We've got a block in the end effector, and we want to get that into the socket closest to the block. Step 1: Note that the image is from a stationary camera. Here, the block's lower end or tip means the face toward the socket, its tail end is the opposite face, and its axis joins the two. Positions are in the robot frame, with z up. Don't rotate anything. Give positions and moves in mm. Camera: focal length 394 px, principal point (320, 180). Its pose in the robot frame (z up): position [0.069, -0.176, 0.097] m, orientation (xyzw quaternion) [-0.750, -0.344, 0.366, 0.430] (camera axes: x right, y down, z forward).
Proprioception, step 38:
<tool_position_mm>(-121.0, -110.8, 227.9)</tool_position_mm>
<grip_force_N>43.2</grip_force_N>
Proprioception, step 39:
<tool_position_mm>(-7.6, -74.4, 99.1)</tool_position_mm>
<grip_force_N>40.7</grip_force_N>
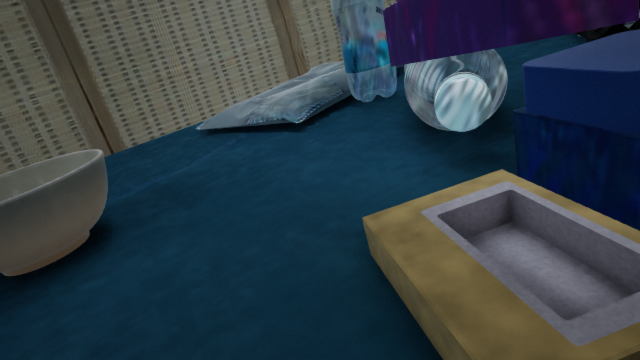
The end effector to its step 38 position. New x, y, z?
(-121.0, -110.8, 227.9)

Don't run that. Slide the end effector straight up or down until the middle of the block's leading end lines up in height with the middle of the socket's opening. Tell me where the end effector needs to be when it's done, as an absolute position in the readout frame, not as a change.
(-7.6, -74.4, 39.4)

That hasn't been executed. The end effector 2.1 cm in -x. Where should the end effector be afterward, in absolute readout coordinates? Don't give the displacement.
(-28.6, -74.4, 99.1)
